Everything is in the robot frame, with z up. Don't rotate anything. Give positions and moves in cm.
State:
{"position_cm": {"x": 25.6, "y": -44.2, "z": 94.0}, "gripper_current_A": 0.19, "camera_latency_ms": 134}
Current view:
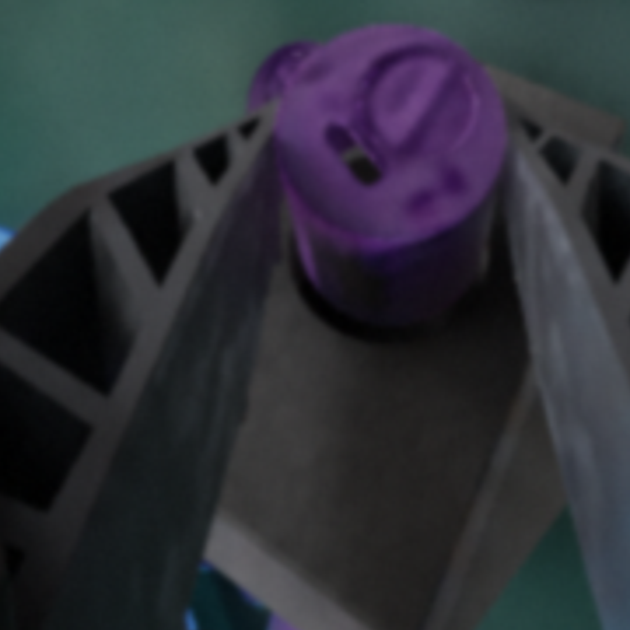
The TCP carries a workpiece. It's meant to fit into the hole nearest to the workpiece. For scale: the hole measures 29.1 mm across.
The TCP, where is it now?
{"x": 25.6, "y": -44.2, "z": 94.0}
